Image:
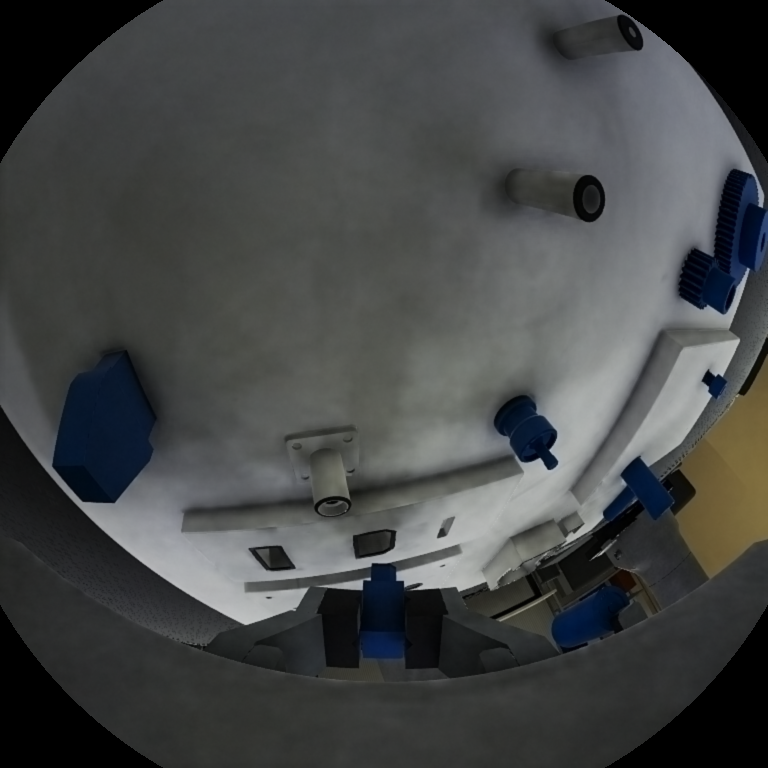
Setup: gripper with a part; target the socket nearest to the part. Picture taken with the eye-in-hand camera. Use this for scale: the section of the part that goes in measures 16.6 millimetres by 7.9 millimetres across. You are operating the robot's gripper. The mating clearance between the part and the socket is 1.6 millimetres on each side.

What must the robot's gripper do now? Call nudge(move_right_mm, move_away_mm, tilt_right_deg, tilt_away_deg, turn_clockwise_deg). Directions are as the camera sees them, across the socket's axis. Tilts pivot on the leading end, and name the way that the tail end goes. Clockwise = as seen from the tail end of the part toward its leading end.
nudge(0.1, -0.4, 13, 21, -1)
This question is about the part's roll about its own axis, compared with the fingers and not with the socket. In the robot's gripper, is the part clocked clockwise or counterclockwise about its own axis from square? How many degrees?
clockwise, 0.5°
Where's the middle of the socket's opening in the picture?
(374, 544)
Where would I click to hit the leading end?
(383, 578)
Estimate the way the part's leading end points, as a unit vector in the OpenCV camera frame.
[0.01, -0.30, 0.96]
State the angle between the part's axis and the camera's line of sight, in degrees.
53.6°
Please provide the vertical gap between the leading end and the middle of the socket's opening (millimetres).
13 mm
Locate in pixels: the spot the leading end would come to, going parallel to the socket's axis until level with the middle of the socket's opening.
(374, 545)
